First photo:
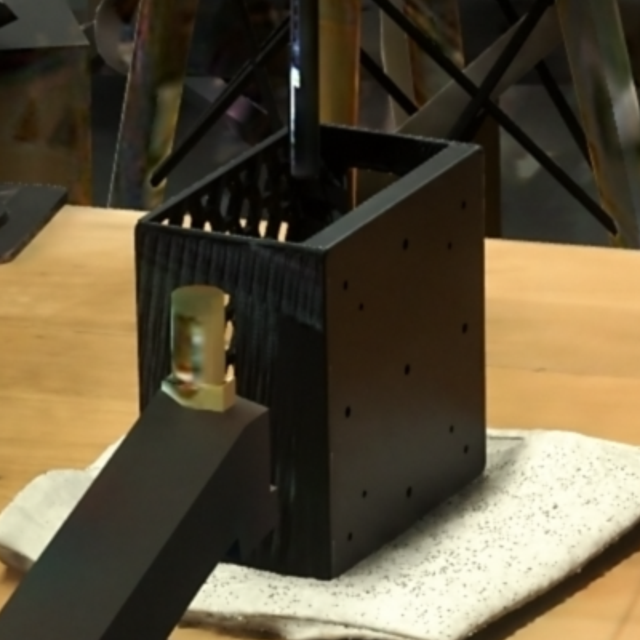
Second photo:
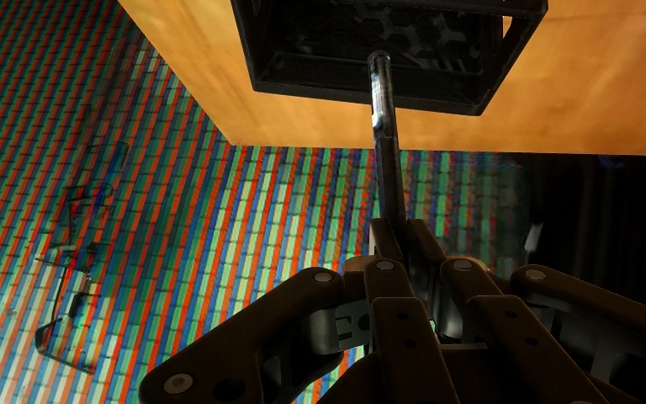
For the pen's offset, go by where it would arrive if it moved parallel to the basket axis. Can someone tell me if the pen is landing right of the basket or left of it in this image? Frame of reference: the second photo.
It's landing right of it.
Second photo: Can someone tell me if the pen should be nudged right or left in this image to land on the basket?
It should be nudged left.
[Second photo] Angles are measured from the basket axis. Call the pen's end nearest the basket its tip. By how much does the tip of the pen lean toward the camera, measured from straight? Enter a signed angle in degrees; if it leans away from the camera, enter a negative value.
-3°
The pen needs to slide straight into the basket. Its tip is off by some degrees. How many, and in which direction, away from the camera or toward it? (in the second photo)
3 degrees, away from the camera.
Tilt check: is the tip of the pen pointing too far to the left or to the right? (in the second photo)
left
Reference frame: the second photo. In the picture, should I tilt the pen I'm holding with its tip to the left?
No
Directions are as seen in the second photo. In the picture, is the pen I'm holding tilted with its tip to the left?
Yes
